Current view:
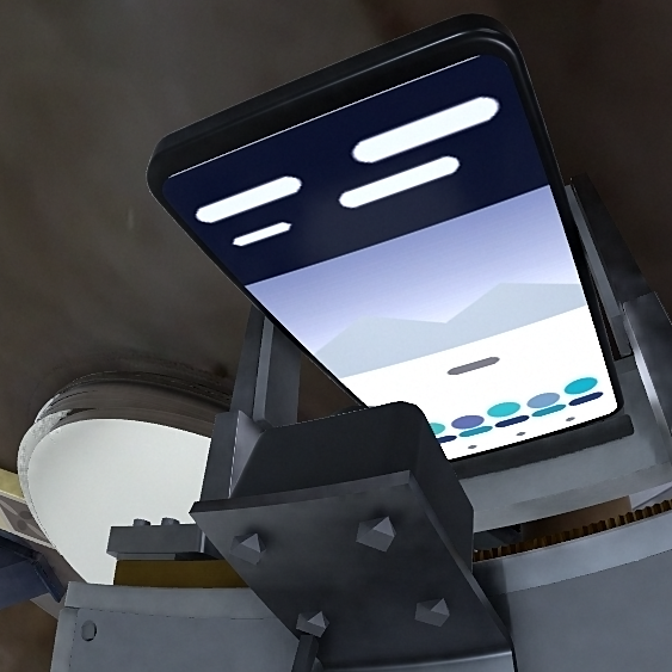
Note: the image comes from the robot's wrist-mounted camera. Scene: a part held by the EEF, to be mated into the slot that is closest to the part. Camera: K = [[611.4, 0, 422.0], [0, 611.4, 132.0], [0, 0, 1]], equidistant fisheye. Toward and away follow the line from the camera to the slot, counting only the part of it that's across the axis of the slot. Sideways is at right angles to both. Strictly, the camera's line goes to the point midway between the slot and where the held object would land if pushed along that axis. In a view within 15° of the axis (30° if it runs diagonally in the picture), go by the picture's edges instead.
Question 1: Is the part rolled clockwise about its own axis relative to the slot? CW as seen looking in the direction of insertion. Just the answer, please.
No
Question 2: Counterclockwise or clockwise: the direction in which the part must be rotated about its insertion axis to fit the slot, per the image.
clockwise
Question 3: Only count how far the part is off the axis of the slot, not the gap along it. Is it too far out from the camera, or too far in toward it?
Too far out from the camera, 7 mm.
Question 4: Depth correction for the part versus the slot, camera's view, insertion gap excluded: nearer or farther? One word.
nearer
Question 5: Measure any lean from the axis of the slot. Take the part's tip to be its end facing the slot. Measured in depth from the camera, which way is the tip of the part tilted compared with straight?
Away from the camera
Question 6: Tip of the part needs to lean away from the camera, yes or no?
No
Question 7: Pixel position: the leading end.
[525, 434]
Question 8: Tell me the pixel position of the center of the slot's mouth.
[530, 453]
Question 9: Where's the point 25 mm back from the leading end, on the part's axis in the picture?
[509, 411]
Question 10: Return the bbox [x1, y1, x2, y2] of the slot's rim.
[432, 417, 633, 483]
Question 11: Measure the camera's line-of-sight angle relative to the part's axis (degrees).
24
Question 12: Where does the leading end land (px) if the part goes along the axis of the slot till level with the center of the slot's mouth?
[527, 437]
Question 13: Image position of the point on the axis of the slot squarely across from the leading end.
[529, 450]
